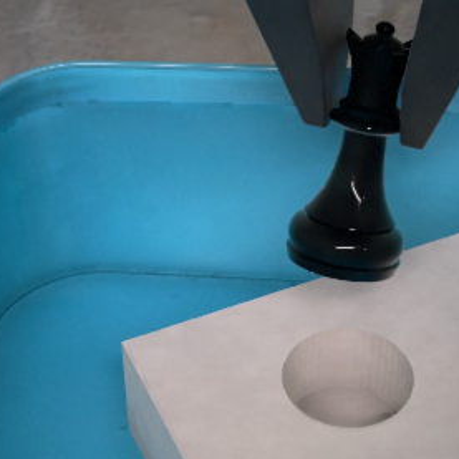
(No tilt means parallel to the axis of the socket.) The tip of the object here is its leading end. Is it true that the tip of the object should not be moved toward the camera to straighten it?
Yes
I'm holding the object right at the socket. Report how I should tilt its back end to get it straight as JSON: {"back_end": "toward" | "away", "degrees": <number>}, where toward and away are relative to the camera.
{"back_end": "toward", "degrees": 25.9}
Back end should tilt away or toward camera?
toward
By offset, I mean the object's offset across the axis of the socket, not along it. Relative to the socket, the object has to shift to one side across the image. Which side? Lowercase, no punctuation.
right
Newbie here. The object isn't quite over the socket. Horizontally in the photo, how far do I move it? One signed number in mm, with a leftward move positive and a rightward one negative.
-2 mm
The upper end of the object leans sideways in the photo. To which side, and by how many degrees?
Right, 6.7°
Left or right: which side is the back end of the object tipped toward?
Right
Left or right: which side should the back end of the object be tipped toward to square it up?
Left
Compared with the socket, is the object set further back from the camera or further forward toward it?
Further back
